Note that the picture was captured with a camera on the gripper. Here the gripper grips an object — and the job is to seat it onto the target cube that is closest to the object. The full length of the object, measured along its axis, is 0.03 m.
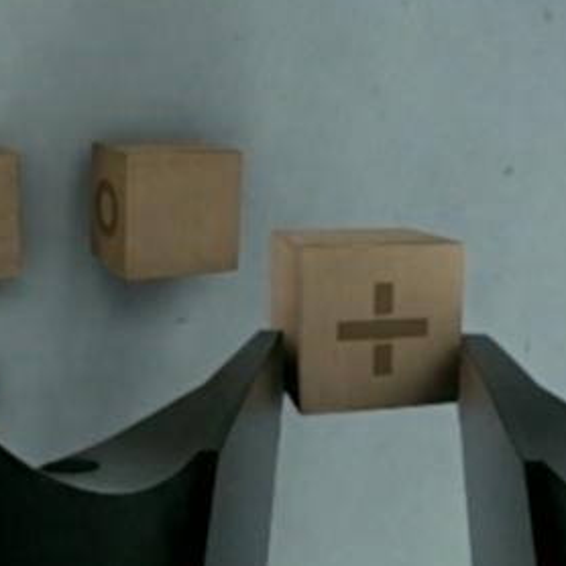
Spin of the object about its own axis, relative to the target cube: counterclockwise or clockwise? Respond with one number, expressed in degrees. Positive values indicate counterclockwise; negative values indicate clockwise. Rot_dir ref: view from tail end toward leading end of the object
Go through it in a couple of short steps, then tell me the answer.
Across its leading end, its midline runs from (340, 369) to (341, 228)
Matched to the target cube, that would run from (339, 369) to (342, 228)
So it's rolled about 1° counterclockwise
Final answer: 1
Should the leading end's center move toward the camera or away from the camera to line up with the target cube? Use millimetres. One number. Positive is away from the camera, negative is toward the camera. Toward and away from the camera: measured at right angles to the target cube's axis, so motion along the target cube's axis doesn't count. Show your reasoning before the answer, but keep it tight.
Leading end at (340, 299), target cube at (185, 214)
Gap along the axis ≈ 41.6 mm
Pushed straight on, it lands at (248, 256)
Its miss has a component of 74.2 px away from the camera
Scale that way ≈ 3.62 px/mm
Offset = 74.2 / 3.62 = 20.5 mm
Final answer: -20.5
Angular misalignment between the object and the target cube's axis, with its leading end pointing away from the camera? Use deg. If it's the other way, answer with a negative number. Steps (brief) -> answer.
Leading end at (340, 299)
30 mm back along its center line: (383, 329)
If it were straight, that would be at (433, 342)
The difference has a component of 43.9 px toward the camera
At about 4.15 px/mm, that's 43.9 / 4.15 = 10.6 mm
Its tail end leans asin(10.6 / 30) = 21° that way, so its leading end points away from the camera
Final answer: 21
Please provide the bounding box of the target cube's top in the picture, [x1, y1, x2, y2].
[124, 150, 245, 283]
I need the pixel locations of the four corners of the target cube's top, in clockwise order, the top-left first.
(126, 152), (245, 150), (239, 272), (124, 283)
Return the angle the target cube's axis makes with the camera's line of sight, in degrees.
25
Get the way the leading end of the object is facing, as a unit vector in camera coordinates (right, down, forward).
[-0.32, -0.17, 0.93]
